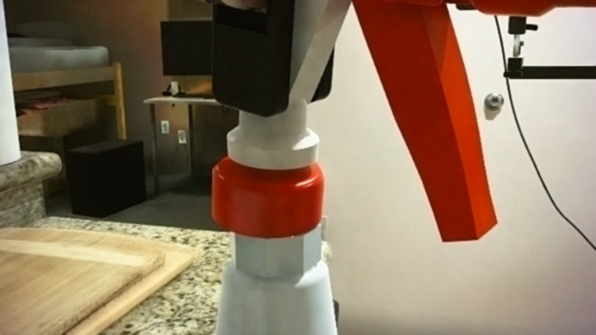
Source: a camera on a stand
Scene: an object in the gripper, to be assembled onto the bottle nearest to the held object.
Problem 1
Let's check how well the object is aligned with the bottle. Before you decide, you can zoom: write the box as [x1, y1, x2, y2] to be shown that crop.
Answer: [160, 80, 370, 290]
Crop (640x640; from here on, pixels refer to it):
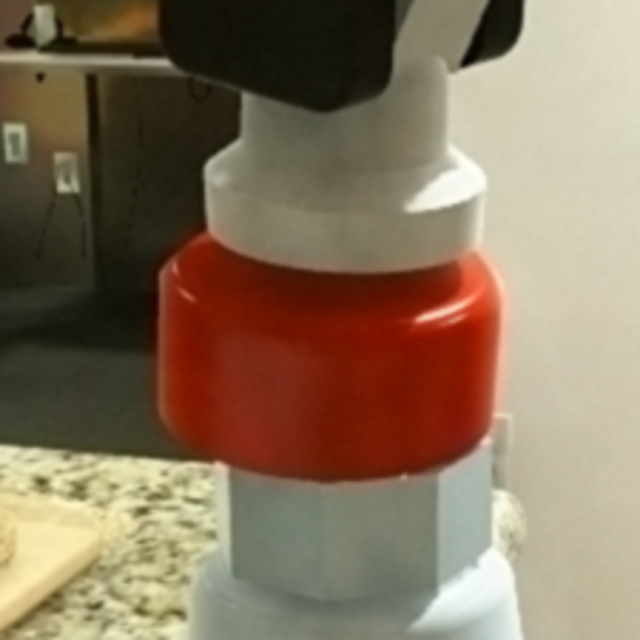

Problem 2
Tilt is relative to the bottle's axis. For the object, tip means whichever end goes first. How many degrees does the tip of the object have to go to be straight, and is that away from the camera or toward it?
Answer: 8°, toward the camera

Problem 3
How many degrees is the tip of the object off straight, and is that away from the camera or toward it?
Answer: 8°, away from the camera

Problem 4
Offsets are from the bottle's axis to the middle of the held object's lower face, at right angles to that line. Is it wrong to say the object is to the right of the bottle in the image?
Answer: Yes

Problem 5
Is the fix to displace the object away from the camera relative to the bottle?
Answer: No

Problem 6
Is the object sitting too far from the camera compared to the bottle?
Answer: Yes

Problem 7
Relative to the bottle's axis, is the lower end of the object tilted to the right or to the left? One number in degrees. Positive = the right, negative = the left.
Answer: -3

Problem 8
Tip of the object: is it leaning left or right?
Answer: Left.

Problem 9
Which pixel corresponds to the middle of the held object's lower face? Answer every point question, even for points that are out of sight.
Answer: [327, 402]

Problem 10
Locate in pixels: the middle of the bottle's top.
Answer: [351, 435]

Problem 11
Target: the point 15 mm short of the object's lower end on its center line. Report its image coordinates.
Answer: [332, 261]

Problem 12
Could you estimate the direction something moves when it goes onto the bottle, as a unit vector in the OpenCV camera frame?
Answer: [0.00, 0.98, 0.22]

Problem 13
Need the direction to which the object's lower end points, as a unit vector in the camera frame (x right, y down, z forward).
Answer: [-0.05, 0.93, 0.36]

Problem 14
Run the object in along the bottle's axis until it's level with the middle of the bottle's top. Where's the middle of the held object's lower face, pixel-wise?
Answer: [327, 427]
